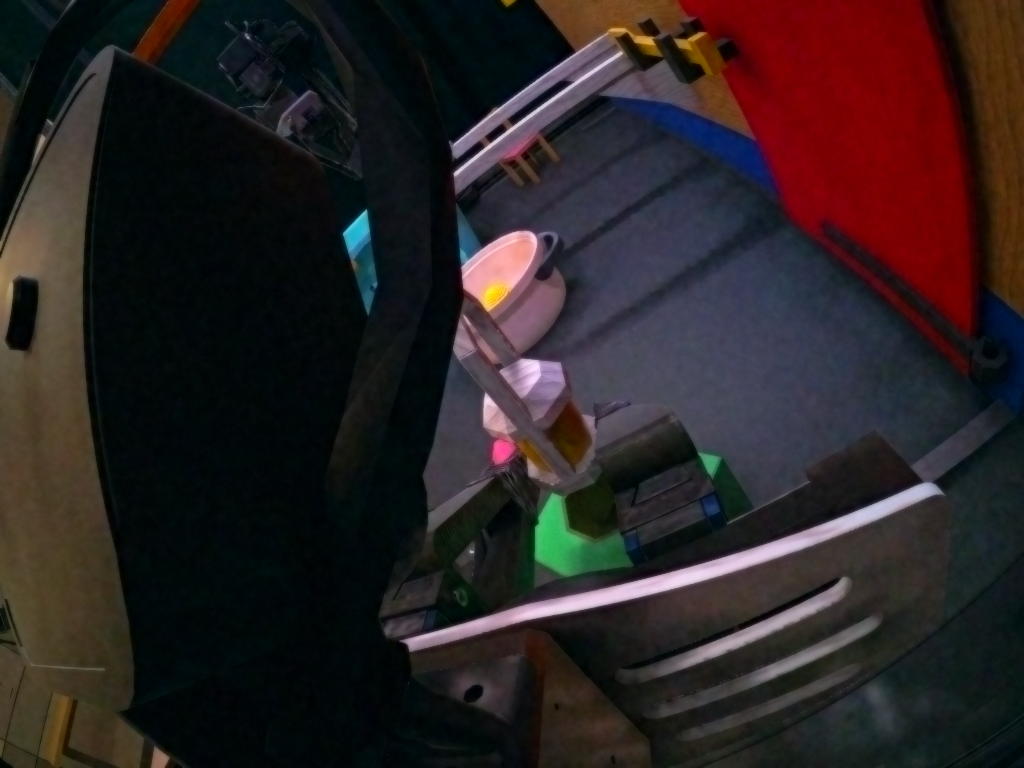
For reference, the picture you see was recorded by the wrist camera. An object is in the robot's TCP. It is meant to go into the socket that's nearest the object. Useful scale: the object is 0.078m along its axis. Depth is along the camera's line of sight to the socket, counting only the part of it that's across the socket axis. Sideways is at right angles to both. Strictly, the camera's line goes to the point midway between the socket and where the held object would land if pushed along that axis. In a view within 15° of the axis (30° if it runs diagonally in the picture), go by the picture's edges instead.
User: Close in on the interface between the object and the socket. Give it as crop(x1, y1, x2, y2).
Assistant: crop(330, 290, 700, 660)
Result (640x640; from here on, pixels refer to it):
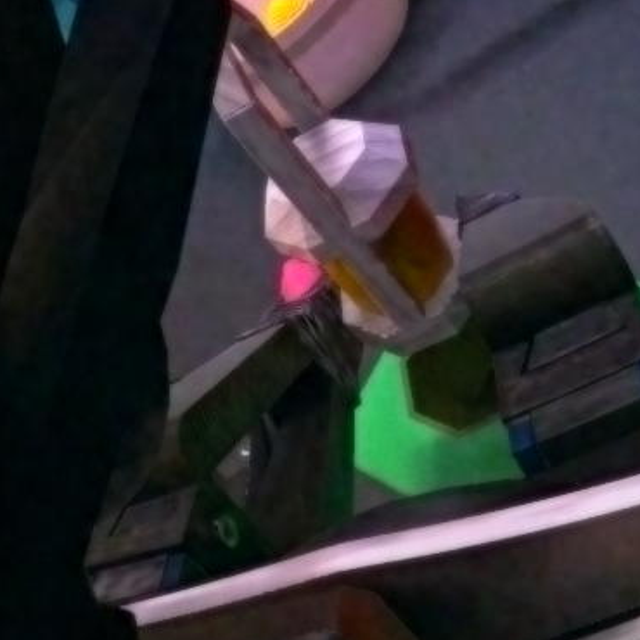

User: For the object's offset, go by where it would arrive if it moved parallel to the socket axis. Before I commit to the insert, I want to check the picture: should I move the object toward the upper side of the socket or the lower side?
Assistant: Move it toward the lower side in the picture.

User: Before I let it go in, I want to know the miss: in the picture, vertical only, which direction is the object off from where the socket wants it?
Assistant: Up

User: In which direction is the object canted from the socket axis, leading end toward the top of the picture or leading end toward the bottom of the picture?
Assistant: Down

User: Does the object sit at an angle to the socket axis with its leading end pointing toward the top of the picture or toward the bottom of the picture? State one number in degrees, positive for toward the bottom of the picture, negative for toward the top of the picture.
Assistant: 7

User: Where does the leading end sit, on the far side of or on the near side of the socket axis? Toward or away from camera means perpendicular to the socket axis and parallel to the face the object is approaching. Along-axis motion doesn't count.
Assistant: Near side

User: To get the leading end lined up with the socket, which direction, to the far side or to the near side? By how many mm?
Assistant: Far side, 3.6 mm
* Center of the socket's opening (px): (472, 355)
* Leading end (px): (421, 293)
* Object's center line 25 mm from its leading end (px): (362, 218)
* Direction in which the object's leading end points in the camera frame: [0.53, 0.67, 0.52]
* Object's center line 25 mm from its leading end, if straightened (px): (351, 230)
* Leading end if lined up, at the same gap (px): (403, 296)
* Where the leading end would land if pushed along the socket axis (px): (489, 353)
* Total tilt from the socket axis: 7°
